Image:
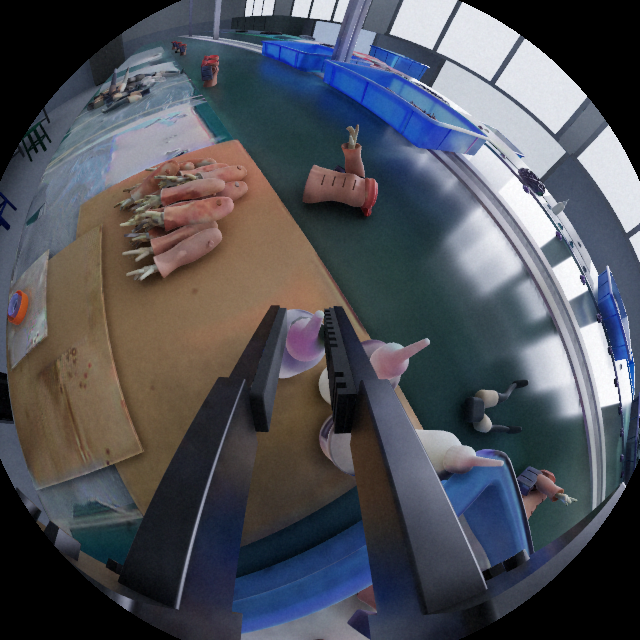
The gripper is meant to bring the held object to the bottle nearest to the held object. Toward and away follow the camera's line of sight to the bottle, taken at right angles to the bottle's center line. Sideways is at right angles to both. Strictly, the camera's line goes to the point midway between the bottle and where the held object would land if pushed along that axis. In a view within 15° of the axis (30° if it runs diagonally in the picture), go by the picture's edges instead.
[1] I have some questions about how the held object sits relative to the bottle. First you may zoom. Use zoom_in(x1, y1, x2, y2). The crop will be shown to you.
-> zoom_in(250, 310, 360, 420)
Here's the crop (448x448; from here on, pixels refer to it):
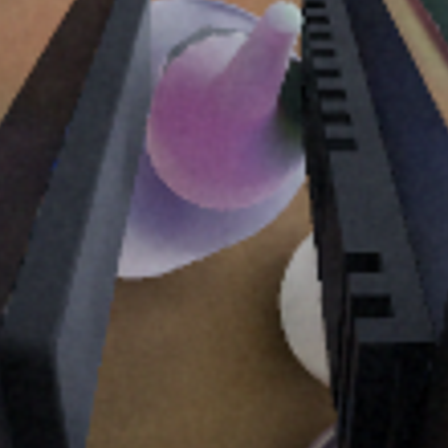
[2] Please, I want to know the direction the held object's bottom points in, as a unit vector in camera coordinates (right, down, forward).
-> [-0.18, 0.34, 0.92]
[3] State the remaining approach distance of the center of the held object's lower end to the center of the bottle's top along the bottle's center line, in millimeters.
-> 1 mm
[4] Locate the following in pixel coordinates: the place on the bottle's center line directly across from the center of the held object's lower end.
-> (221, 74)
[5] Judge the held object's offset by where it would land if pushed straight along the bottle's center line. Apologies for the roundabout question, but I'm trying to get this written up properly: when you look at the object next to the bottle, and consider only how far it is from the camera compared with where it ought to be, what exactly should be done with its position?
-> Move it farther from the camera
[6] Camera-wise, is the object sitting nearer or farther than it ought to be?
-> nearer
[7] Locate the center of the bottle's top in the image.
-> (219, 78)
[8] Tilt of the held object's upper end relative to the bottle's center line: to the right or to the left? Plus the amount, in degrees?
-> 1 degree left
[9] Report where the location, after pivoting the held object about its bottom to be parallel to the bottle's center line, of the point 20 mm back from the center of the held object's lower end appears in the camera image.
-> (253, 80)
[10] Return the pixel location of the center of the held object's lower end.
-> (222, 135)
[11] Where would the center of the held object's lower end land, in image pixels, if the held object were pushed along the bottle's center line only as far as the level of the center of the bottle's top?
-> (220, 138)
